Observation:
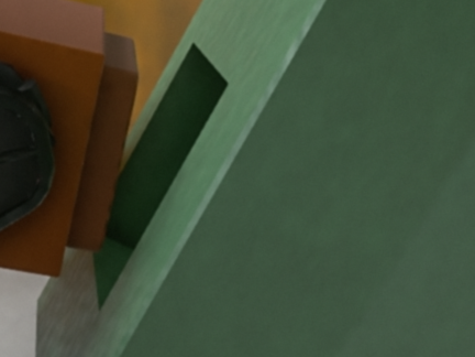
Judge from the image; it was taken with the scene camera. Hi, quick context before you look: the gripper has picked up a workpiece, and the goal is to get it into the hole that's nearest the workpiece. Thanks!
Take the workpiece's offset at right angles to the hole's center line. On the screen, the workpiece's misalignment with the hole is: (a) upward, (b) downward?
(a) upward

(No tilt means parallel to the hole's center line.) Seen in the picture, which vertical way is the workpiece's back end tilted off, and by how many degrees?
Down, 15.8°

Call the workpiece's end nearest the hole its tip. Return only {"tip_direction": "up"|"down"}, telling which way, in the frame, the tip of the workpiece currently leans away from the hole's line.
{"tip_direction": "up"}

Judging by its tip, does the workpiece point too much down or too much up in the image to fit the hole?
up

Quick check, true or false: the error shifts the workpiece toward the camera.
False

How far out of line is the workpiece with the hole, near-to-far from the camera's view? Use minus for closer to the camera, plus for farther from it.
+7.1 mm

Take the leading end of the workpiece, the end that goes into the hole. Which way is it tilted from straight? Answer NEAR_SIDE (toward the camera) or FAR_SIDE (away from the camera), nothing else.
NEAR_SIDE

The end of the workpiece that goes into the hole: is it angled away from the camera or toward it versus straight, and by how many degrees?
Toward the camera, 5.0°
